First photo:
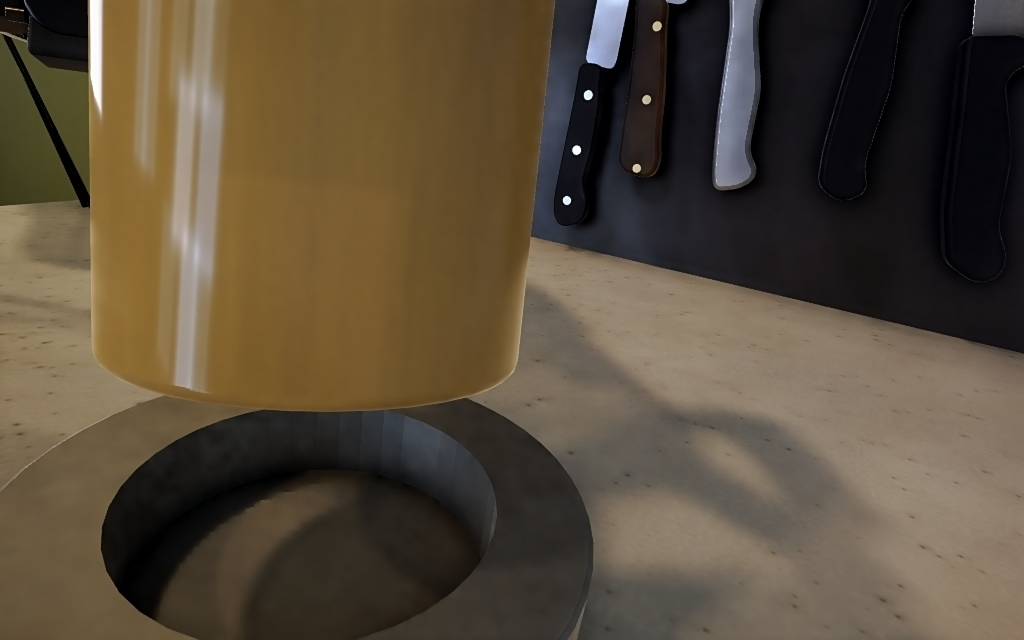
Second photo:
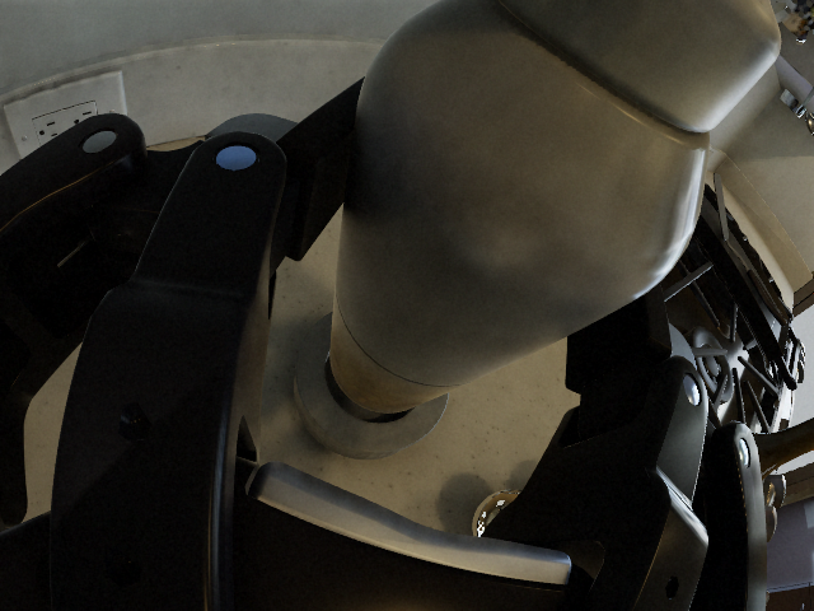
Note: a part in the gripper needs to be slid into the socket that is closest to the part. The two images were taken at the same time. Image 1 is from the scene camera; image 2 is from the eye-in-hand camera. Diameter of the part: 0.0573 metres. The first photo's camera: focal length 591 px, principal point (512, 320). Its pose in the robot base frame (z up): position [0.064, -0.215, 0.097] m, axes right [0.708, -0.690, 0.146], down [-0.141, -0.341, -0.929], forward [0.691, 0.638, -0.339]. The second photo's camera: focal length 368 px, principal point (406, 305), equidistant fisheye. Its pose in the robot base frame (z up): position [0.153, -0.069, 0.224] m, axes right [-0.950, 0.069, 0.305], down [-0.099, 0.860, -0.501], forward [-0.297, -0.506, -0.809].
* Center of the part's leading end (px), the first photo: (326, 353)
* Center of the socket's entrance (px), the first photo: (318, 492)
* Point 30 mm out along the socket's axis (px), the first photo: (326, 321)
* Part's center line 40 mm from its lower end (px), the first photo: (340, 74)
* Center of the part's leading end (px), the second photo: (386, 356)
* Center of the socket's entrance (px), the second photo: (376, 372)
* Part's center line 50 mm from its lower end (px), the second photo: (408, 326)
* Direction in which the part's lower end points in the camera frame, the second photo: [-0.21, 0.36, 0.91]
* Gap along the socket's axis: 24.6 mm
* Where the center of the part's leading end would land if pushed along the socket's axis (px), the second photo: (375, 373)
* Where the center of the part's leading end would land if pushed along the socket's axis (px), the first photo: (320, 489)

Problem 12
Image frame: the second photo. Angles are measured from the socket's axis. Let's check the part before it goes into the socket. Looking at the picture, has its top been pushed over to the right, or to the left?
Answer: Left

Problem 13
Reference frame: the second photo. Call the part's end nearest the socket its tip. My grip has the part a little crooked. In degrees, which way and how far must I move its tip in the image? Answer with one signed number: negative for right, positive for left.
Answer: 5°

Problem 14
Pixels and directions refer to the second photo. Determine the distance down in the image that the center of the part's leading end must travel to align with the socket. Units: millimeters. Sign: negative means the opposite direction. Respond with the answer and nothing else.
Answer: -0.6

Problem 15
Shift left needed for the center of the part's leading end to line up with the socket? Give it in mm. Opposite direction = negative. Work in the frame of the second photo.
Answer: -0.5

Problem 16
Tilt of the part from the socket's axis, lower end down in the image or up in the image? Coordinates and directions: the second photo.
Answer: Up

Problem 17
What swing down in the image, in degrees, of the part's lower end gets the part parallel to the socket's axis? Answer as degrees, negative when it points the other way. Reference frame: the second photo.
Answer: 10

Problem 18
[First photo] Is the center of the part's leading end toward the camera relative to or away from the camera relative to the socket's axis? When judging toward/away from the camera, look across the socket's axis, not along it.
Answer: Away
